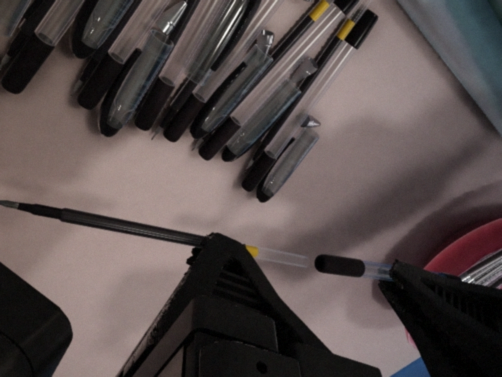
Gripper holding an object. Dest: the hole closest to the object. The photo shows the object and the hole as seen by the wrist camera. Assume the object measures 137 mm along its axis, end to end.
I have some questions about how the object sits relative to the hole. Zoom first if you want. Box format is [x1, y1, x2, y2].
[250, 210, 350, 310]
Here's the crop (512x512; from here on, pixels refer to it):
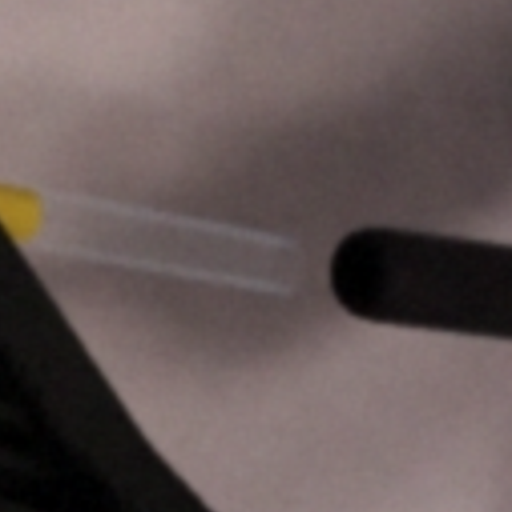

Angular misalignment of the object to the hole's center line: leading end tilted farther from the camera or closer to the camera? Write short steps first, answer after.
If it were straight, the object would be seen about 51° from end-on
It's seen about 48° from end-on
Its tail end leans 51 - 48 = 3° closer to the camera, so its leading end points farther from the camera
Final answer: farther

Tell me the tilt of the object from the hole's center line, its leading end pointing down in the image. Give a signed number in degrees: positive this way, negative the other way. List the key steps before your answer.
Leading end at (286, 266)
20 mm back along its center line: (123, 235)
If it were straight, that would be at (115, 238)
The difference has a component of 4.3 px up in the image
At about 11.12 px/mm, that's 4.3 / 11.12 = 0.4 mm
Its tail end leans asin(0.4 / 20) = 1° that way, so its leading end points down in the image
Final answer: +1

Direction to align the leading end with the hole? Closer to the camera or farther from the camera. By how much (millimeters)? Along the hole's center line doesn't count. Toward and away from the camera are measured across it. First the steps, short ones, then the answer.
Leading end at (286, 266), hole at (358, 271)
Gap along the axis ≈ 8.7 mm
Pushed straight in, it lands at (356, 278)
Its miss has a component of 1.9 px farther from the camera
Scale that way ≈ 6.88 px/mm
Offset = 1.9 / 6.88 = 0.3 mm
Final answer: closer, 0.3 mm

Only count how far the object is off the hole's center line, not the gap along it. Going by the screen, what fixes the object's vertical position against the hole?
Bring it higher

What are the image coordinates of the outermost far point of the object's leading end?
(267, 263)

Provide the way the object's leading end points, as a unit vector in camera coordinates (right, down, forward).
[0.81, 0.24, 0.54]
